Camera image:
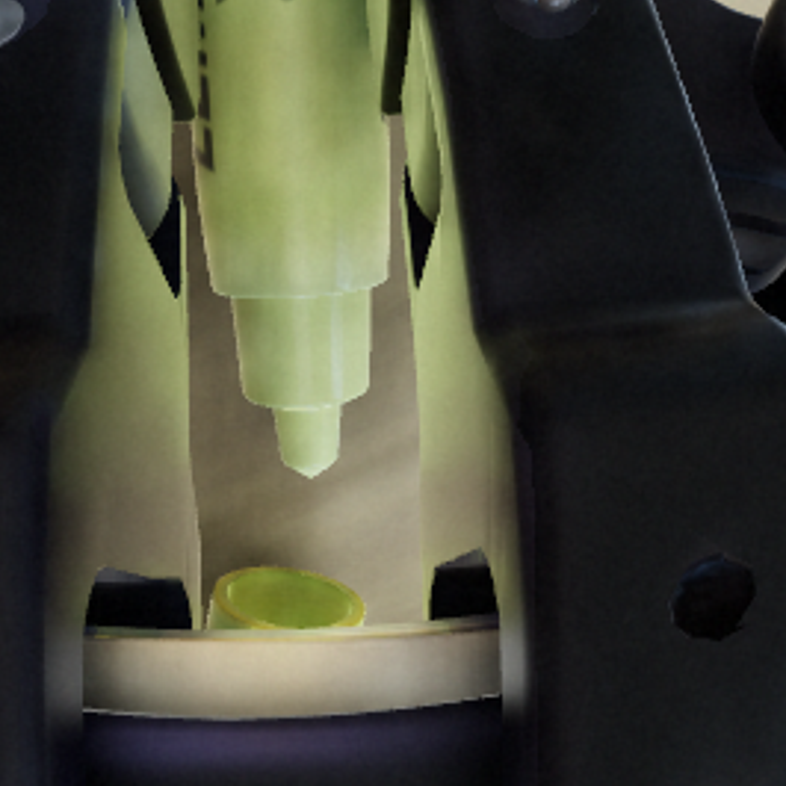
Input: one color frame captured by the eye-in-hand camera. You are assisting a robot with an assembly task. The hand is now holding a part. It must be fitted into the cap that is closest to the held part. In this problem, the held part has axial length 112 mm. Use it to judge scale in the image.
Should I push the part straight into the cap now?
Not yet. Tilt the part's rear end 11.5° to the right and 4.4° further from the camera, pivoting on its leading end. Shift the part 3.3 mm further from the camera. Then push it straight in.
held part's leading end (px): [310, 477]
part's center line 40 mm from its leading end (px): [284, 55]
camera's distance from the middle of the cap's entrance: 8.9 cm
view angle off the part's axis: 67.4°
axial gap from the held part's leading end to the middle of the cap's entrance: 15.0 mm
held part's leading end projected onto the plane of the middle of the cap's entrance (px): [285, 611]
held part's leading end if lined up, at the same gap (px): [314, 468]
